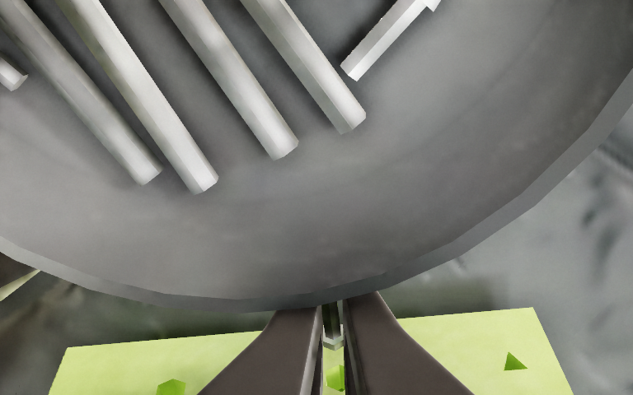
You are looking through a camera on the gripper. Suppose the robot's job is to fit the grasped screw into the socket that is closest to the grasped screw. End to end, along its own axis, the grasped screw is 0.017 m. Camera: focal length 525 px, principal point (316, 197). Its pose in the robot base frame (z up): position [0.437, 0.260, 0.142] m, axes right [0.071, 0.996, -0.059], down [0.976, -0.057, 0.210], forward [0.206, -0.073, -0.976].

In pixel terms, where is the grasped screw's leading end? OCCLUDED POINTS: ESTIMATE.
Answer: (334, 341)

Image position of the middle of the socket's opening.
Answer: (340, 378)

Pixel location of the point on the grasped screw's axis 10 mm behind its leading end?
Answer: (330, 311)

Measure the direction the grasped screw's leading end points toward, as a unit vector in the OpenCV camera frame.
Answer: [0.11, 0.79, 0.60]

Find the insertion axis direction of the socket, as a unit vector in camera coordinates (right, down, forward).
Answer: [0.09, 0.79, 0.61]

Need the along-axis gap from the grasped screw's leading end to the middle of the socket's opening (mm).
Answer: 10

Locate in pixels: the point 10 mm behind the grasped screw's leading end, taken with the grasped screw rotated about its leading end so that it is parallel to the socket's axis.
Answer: (331, 312)

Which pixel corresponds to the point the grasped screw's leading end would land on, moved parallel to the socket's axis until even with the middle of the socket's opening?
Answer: (337, 366)

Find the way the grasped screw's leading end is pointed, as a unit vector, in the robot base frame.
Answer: [0.91, 0.02, -0.42]

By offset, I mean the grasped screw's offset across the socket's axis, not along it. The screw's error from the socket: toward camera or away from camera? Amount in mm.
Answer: Away from camera, 3 mm.

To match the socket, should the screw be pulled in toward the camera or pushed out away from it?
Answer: Pulled in

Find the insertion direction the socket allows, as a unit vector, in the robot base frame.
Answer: [0.90, 0.00, -0.44]

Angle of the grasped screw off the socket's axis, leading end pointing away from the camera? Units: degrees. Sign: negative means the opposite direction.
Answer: -0.9

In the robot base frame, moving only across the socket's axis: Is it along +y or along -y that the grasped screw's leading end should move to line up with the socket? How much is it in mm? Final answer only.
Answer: 1 mm +y

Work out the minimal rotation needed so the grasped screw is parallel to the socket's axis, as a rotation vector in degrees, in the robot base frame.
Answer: [-1, 1, -1]

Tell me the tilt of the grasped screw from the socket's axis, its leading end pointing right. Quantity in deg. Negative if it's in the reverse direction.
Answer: 1.1
